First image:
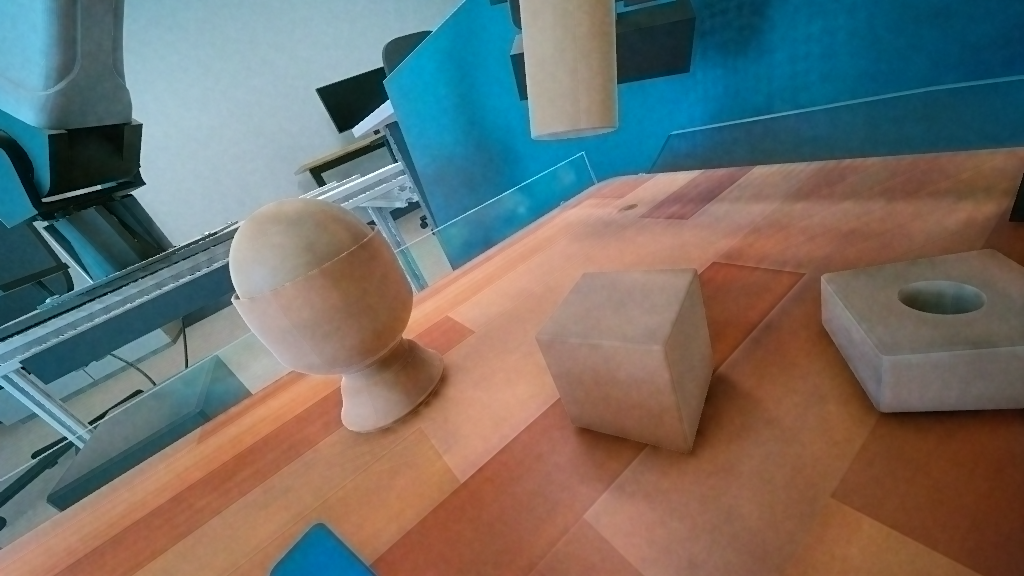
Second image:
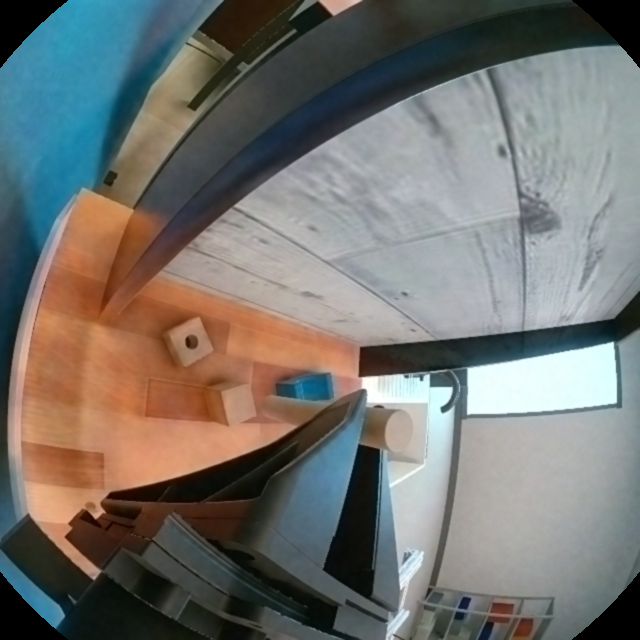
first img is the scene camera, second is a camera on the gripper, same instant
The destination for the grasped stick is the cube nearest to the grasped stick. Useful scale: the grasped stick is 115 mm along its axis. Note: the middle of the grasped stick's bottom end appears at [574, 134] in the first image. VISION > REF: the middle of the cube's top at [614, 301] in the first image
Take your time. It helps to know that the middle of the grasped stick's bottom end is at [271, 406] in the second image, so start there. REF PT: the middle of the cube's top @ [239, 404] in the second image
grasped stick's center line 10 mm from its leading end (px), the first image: [570, 73]
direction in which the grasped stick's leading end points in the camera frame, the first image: [0.10, 0.95, 0.29]
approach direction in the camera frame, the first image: [0.36, 0.83, 0.42]
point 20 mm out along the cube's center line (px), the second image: [255, 407]
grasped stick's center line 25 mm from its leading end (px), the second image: [287, 409]
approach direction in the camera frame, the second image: [-0.77, 0.12, 0.62]
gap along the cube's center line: 37.5 mm
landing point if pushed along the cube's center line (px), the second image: [240, 401]
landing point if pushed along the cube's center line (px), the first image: [623, 304]
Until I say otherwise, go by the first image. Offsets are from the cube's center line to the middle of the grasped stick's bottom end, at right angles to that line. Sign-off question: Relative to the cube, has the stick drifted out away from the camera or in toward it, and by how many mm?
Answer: In toward the camera, 2.0 mm
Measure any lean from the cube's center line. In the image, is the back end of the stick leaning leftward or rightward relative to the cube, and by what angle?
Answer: Rightward, 14°
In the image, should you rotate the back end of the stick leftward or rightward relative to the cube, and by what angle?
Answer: Leftward, 14°
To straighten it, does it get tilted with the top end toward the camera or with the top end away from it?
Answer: Top toward
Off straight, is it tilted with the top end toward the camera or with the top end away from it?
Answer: Top away
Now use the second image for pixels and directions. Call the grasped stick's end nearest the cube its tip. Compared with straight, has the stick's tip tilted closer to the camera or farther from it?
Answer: Farther from the camera.
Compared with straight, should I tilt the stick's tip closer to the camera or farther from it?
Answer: Closer to the camera.
